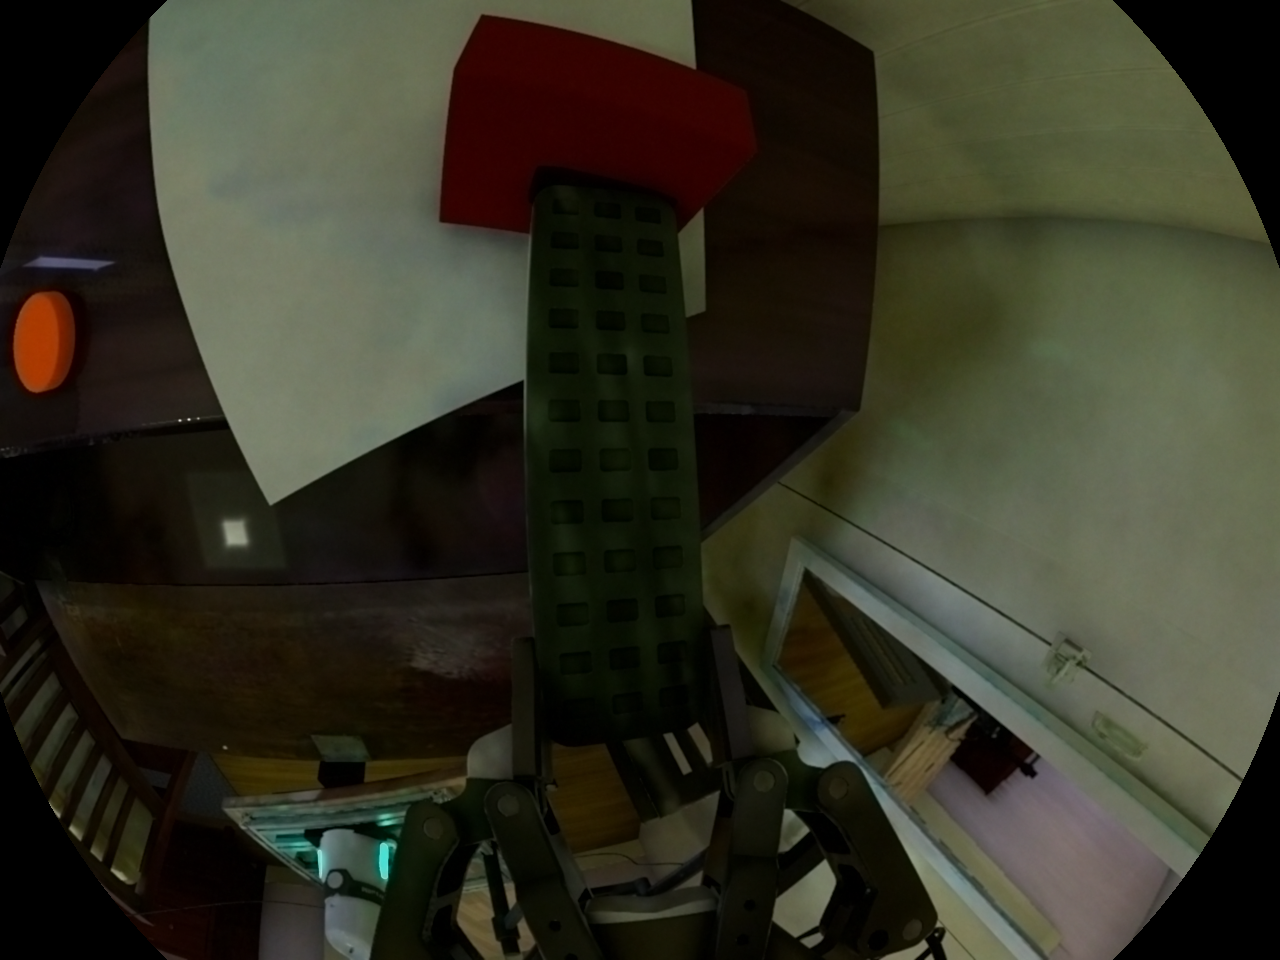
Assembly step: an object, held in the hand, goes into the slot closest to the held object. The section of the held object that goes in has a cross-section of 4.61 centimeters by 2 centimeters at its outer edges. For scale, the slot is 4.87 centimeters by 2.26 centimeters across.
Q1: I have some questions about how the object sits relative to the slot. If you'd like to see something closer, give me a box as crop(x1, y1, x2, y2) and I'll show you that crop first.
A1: crop(240, 0, 920, 680)
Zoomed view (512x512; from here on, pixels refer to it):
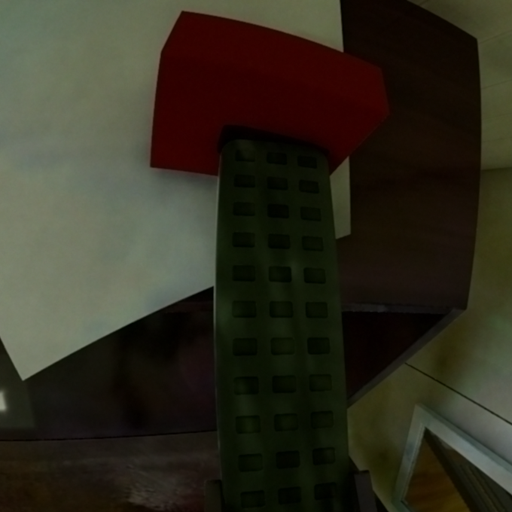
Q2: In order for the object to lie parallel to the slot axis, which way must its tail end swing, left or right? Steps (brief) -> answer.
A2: Leading end at (272, 153)
50 mm back along its center line: (274, 252)
If it were straight, that would be at (266, 252)
The difference has a component of 7.9 px right
At about 2.57 px/mm, that's 7.9 / 2.57 = 3.1 mm
Its tail end leans asin(3.1 / 50) = 4° that way, so its leading end points left
=> Left
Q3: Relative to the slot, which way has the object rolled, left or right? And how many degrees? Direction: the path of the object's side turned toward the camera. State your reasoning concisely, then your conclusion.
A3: Across its leading end, its midline runs from (228, 149) to (314, 158)
Matched to the slot, that would run from (229, 146) to (312, 161)
So it's rolled about 7° left
=> 7° left
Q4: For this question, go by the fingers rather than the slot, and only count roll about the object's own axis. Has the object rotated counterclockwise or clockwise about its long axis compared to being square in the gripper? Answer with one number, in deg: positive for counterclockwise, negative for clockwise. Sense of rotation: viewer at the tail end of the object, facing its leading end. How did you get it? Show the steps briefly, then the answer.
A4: Across its leading end, its midline runs from (228, 149) to (314, 158)
Square in the fingers, that would run from (228, 154) to (316, 153)
So it's rolled about 11° clockwise
=> -11
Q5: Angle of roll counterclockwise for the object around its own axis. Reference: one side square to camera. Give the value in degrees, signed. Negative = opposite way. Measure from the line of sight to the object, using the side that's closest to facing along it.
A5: -12
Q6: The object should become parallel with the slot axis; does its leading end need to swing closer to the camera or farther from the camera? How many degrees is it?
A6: 0°
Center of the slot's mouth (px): (271, 149)
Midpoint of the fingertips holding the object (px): (286, 479)
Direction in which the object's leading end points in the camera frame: [-0.04, -1.00, 0.08]
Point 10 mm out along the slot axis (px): (270, 166)
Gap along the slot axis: 2.4 mm
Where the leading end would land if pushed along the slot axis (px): (272, 149)
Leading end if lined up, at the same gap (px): (271, 153)
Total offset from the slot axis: 0.5 mm
